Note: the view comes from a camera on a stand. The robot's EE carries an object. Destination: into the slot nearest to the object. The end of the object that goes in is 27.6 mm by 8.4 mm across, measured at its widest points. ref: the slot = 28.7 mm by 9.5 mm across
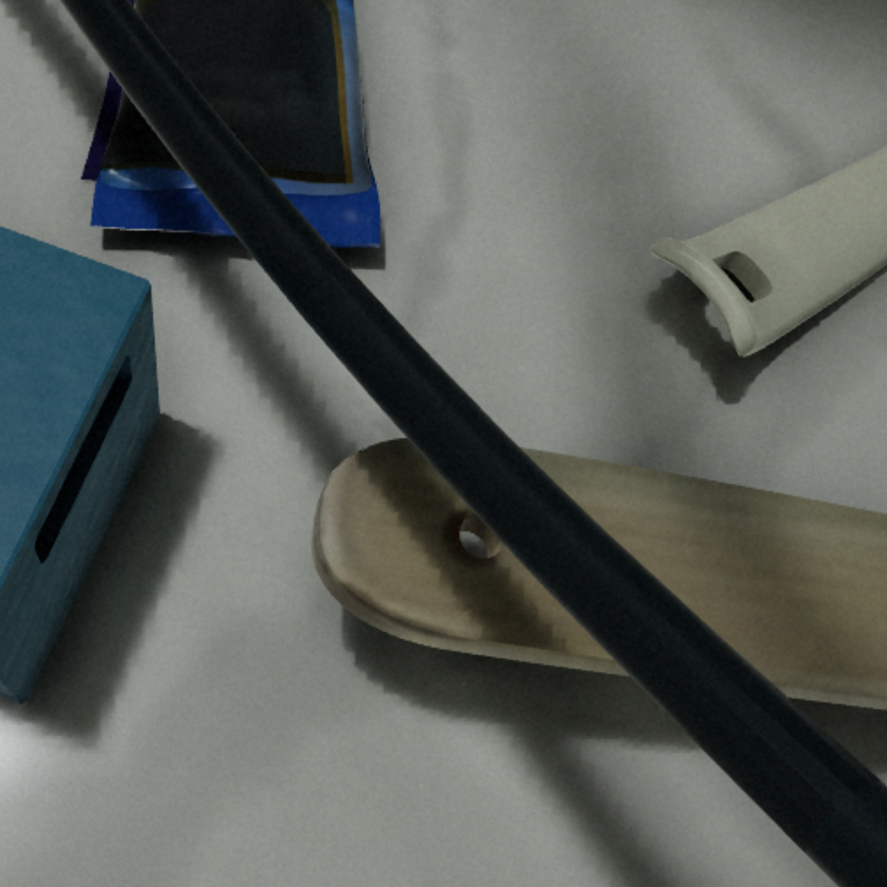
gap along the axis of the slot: 30 mm
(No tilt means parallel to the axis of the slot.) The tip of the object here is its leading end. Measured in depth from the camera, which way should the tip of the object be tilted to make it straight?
Away from the camera
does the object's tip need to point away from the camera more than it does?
yes
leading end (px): [315, 517]
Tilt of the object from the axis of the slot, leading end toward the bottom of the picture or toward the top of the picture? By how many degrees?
down, 10°
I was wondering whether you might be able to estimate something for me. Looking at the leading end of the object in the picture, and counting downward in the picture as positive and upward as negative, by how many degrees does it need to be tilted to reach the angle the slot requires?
-10°
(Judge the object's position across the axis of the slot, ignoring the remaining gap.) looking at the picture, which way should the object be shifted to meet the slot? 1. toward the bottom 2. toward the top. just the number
1
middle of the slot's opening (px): [86, 457]
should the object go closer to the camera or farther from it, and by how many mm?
closer to the camera, 2 mm
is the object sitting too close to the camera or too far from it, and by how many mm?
too far from the camera, 2 mm
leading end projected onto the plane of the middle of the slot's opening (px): [98, 437]
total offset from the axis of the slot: 4 mm
